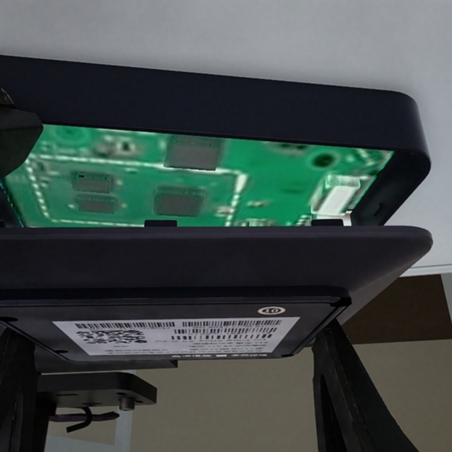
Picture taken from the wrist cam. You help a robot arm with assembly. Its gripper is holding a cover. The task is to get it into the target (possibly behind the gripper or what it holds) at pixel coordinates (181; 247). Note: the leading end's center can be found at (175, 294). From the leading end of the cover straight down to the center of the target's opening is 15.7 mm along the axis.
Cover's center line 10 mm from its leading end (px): (174, 329)
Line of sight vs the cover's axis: 74°
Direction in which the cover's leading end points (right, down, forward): [-0.02, -0.91, 0.40]
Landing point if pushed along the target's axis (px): (177, 244)
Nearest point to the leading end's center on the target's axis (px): (179, 296)
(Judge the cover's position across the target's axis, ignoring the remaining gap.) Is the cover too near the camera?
Yes
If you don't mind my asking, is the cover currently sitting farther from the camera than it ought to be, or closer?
closer
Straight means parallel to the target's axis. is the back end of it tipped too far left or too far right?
right
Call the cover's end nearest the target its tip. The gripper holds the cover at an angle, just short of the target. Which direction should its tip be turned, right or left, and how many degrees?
Right, 2 degrees
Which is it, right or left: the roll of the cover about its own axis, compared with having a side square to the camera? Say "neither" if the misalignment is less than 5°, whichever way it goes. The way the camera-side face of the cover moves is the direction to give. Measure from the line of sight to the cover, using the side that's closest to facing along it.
neither
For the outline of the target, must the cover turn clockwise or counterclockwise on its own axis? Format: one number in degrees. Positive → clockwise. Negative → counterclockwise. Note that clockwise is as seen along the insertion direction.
5
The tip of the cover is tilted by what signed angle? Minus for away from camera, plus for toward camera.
+4°
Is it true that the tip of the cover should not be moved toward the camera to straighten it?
Yes
